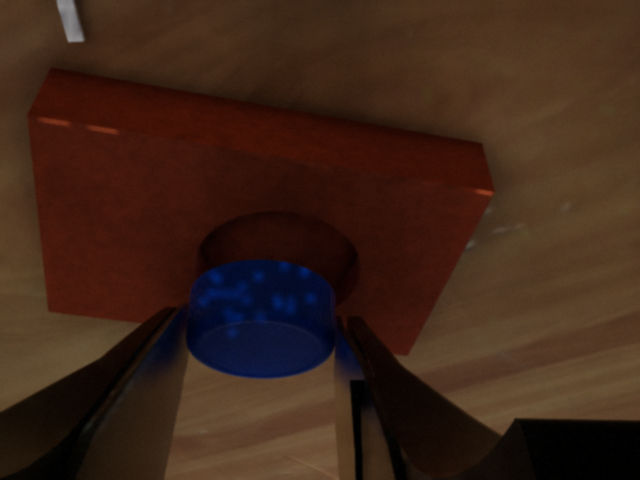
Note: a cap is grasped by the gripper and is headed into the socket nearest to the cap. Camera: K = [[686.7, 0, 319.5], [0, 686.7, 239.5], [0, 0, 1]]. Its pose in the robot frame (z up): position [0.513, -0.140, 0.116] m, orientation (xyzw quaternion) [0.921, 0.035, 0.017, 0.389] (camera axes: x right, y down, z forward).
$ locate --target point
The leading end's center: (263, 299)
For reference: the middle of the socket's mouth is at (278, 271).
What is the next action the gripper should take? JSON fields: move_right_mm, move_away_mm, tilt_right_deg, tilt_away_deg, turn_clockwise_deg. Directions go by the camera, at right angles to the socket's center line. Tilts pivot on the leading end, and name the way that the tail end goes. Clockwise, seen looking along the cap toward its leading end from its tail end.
{"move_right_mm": 2.9, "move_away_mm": 0.2, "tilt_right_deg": -1, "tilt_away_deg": -9, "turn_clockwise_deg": 0}
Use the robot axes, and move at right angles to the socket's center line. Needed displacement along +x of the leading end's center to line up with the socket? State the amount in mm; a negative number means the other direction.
2.9
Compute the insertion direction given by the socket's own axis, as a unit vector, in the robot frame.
[0.00, 0.00, -1.00]
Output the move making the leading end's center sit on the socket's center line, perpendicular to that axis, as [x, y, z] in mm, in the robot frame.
[2.9, -0.2, 0.0]
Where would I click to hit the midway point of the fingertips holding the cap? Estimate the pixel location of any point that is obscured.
(262, 304)
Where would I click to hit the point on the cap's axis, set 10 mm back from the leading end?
(261, 341)
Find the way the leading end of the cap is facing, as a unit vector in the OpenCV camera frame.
[-0.01, -0.81, 0.58]
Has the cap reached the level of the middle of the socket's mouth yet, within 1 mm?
No
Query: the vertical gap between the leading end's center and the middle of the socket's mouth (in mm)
8.3
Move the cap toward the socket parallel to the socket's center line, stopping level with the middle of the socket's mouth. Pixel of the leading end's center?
(265, 269)
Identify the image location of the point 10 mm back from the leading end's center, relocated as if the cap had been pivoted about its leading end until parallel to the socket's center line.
(260, 337)
